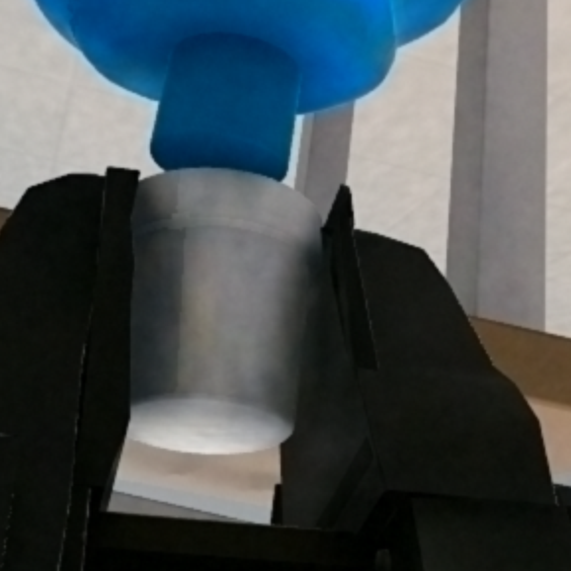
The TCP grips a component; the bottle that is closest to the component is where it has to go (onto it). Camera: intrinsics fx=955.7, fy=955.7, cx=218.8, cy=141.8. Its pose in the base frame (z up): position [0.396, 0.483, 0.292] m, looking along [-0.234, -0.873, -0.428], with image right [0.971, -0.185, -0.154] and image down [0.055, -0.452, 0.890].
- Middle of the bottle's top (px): (217, 165)
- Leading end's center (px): (215, 223)
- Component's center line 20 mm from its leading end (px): (204, 390)
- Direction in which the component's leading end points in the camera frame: [0.05, -0.83, 0.56]
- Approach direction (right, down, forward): [0.15, -0.89, 0.43]
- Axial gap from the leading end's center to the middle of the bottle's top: 4 mm
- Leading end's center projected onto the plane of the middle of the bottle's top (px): (220, 195)

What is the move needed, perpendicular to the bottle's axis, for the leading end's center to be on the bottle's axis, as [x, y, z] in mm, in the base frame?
[1.3, 8.4, 0.0]

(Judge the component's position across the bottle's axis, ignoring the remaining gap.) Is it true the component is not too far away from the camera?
No

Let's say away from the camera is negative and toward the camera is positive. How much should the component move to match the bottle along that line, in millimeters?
+8 mm

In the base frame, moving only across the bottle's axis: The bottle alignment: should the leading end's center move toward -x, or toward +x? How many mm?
+x, 1 mm

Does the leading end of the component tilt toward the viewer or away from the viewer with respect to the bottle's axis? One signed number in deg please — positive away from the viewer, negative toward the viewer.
+8.8

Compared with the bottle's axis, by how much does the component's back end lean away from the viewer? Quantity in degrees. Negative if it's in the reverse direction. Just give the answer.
-8.8

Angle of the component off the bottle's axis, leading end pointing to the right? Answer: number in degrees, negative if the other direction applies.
-5.1

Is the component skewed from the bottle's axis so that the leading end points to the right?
No

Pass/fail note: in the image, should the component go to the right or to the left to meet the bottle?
To the left

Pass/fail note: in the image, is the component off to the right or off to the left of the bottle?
Off to the right

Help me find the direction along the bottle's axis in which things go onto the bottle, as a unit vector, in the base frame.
[0.00, 0.00, -1.00]
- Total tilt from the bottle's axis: 10.1 degrees
